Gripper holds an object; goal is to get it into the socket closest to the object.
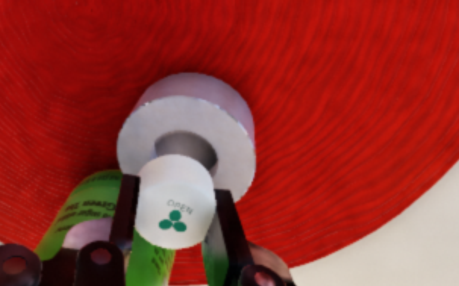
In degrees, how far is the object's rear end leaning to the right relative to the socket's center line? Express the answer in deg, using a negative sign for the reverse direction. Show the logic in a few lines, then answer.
Leading end at (173, 186)
10 mm back along its center line: (174, 203)
If it were straight, that would be at (168, 203)
The difference has a component of 5.1 px to the right
At about 2.79 px/mm, that's 5.1 / 2.79 = 1.8 mm
Its rear end leans asin(1.8 / 10) = 10° that way, so its leading end points to the left
=> 10
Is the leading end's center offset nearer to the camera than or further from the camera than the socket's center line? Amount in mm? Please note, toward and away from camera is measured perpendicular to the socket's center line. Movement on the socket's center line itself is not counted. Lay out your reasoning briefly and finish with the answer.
Leading end at (173, 186), socket at (183, 160)
Gap along the axis ≈ 22.7 mm
Pushed straight in, it lands at (182, 154)
Its miss has a component of 5.4 px nearer to the camera
Scale that way ≈ 1.87 px/mm
Offset = 5.4 / 1.87 = 2.9 mm
=> Nearer, 2.9 mm
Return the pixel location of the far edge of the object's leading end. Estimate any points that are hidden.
(165, 217)
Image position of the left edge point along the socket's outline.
(149, 150)
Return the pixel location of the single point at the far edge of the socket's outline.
(175, 187)
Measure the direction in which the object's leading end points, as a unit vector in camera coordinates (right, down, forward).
[0.02, -0.36, 0.93]
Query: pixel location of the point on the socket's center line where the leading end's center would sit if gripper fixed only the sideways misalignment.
(173, 193)
